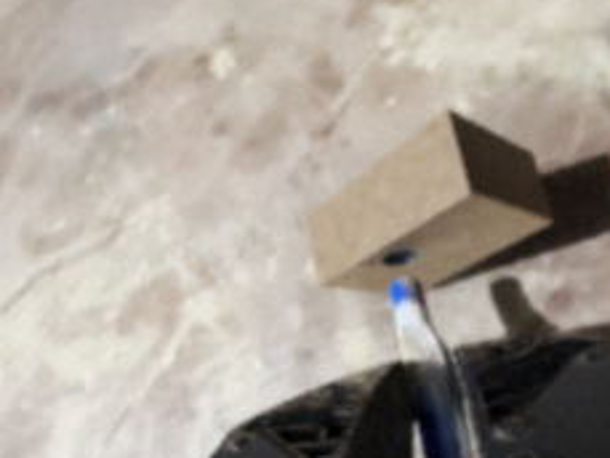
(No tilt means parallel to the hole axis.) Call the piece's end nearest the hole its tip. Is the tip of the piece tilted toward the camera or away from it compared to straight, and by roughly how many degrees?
Away from the camera, 11°

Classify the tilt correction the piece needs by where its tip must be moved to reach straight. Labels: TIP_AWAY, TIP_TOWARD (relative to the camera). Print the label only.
TIP_TOWARD

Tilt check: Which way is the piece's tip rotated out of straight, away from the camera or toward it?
The tip is rotated 11° away from the camera.
